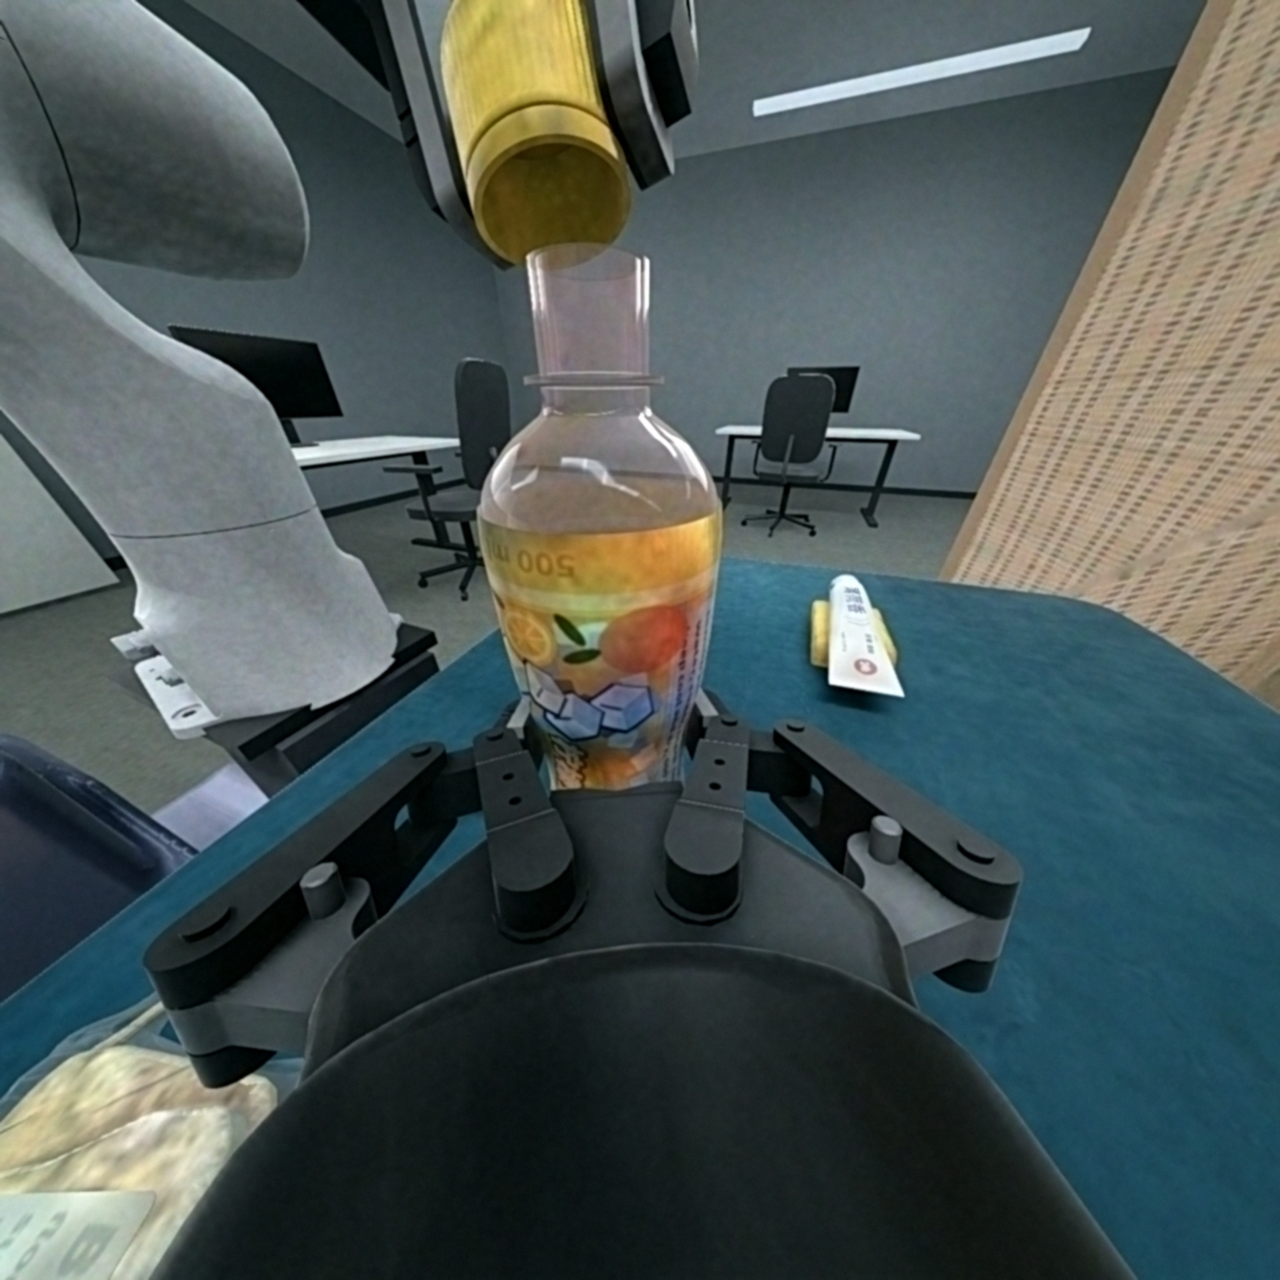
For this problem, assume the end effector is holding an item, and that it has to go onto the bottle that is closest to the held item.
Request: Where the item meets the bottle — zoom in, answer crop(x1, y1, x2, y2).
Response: crop(370, 0, 730, 360)
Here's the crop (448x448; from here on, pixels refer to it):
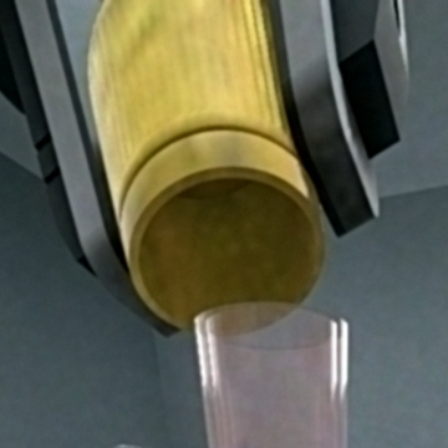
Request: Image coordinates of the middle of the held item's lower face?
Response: (230, 267)
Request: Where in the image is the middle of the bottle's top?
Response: (271, 328)
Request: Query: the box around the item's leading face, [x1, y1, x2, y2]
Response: [129, 166, 325, 336]
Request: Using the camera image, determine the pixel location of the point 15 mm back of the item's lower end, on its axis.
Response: (205, 140)
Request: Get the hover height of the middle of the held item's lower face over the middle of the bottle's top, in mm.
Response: 6.7
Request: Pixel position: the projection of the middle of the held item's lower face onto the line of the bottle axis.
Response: (268, 269)
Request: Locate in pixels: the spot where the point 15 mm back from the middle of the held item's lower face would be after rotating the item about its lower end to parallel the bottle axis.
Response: (217, 111)
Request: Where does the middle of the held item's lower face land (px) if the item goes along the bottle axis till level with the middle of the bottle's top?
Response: (235, 326)
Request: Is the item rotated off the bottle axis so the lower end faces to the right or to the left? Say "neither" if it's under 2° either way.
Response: Right
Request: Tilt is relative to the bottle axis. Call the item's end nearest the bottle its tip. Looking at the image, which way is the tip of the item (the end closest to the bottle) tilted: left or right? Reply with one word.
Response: right
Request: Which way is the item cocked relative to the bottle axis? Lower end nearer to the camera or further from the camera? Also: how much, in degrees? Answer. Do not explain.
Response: 17° nearer
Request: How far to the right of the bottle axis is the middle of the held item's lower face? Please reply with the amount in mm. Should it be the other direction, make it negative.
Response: -6.0
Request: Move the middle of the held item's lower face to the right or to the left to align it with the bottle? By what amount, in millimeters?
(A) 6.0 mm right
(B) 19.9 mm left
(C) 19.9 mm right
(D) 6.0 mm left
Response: A
